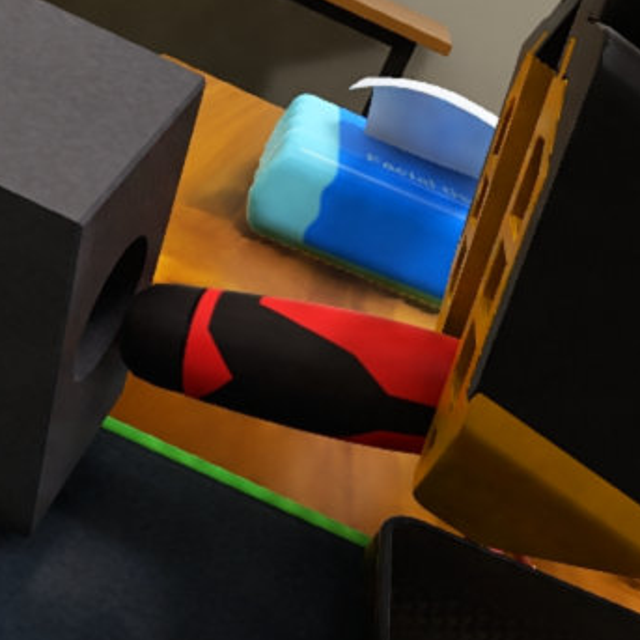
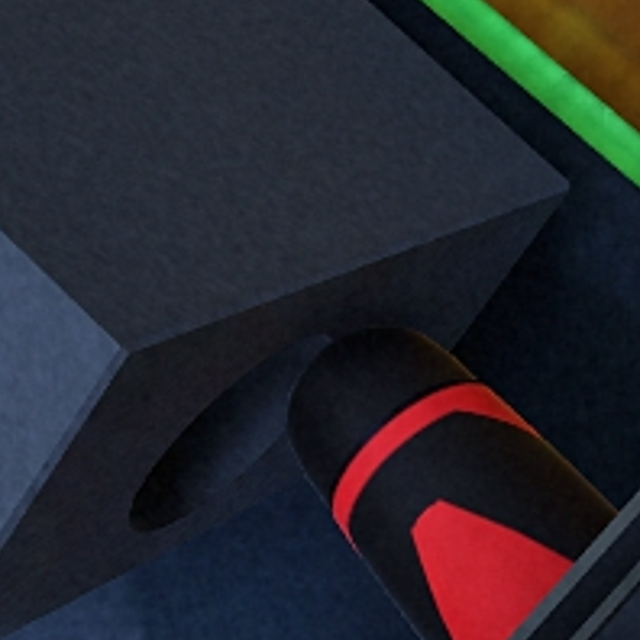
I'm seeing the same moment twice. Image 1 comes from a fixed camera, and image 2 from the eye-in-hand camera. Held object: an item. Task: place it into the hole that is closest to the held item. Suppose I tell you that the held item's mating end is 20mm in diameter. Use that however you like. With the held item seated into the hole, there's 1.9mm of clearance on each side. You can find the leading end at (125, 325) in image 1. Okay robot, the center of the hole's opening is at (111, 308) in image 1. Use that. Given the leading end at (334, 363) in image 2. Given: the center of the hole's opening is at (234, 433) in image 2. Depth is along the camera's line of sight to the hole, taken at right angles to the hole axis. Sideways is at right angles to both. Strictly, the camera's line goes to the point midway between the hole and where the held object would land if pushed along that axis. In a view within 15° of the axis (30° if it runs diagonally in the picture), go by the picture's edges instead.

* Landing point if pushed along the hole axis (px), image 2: (328, 357)
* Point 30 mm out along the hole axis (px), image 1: (292, 393)
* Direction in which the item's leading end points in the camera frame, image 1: [-0.96, -0.23, 0.14]

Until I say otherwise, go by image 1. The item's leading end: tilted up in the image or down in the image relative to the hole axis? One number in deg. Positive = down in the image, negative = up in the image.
12

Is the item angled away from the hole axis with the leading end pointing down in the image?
Yes
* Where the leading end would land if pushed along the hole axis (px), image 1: (120, 323)

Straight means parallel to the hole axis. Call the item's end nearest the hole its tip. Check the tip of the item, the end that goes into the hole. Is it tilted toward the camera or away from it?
Away from it

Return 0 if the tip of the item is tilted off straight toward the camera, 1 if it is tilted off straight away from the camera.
1
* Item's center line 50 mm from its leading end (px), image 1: (428, 395)

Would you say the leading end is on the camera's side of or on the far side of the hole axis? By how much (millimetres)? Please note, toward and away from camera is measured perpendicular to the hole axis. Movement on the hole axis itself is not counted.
Far side, 11.3 mm

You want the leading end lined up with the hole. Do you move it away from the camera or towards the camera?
Towards
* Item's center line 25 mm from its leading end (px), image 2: (497, 550)
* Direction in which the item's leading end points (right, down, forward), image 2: [-0.67, -0.63, 0.39]
